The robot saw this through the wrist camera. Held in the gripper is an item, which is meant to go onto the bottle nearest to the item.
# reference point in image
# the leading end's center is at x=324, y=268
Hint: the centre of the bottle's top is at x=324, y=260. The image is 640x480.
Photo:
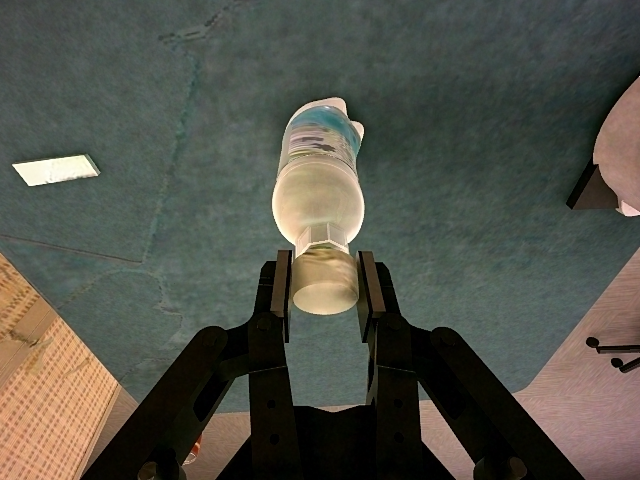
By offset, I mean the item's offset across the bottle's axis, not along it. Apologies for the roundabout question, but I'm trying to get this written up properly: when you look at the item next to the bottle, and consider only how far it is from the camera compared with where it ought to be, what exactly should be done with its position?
Move it closer to the camera
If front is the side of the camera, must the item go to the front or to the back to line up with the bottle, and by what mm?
To the front, 2.9 mm.
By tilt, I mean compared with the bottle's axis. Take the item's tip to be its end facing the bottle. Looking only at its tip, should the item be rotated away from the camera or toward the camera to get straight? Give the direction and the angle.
Away from the camera, 10°
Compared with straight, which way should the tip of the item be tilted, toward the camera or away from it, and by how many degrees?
Away from the camera, 10°
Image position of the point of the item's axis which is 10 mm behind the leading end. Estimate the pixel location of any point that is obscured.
x=324, y=286
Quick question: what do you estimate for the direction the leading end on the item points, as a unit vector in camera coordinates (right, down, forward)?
[-0.01, -0.77, 0.63]
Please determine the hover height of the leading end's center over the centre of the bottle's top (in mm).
2.9 mm
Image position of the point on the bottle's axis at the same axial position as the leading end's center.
x=324, y=264
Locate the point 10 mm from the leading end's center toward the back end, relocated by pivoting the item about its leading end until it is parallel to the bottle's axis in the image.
x=325, y=284
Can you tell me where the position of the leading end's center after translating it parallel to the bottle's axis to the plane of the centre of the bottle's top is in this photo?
x=324, y=264
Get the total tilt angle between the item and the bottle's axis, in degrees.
11 degrees
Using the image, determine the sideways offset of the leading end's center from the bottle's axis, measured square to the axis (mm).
2.9 mm
